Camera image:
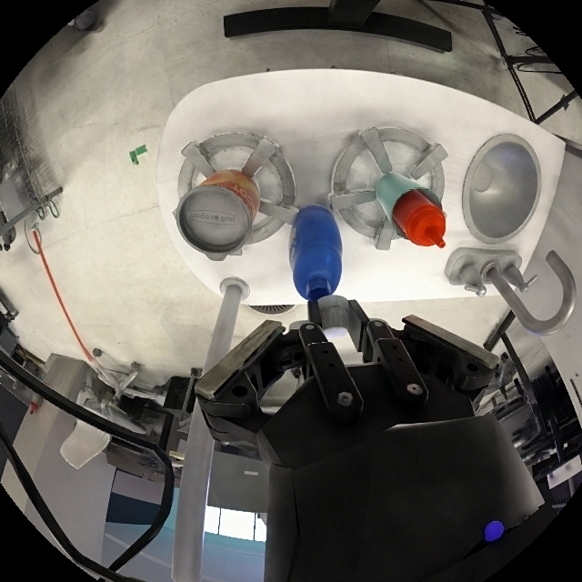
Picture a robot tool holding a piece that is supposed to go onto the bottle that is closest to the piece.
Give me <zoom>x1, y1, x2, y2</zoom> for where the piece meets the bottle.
<zoom>300, 250, 400, 350</zoom>
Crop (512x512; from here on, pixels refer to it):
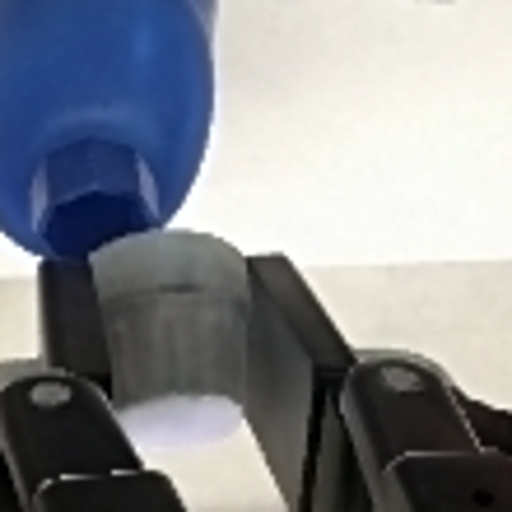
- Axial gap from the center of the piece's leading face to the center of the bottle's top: 13.9 mm
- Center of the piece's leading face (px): (161, 274)

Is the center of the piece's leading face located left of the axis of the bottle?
No

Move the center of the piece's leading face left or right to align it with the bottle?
Left
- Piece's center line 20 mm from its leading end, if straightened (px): (174, 381)
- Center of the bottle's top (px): (96, 232)

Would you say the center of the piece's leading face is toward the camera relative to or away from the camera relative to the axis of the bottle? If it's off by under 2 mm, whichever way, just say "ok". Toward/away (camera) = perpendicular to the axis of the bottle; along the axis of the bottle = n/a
Toward

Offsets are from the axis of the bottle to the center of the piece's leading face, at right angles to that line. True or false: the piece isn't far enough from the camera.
True

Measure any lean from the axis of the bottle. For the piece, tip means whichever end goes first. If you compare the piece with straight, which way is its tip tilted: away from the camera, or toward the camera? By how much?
Toward the camera, 15 degrees

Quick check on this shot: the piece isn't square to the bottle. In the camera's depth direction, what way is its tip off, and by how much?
Toward the camera, 15°
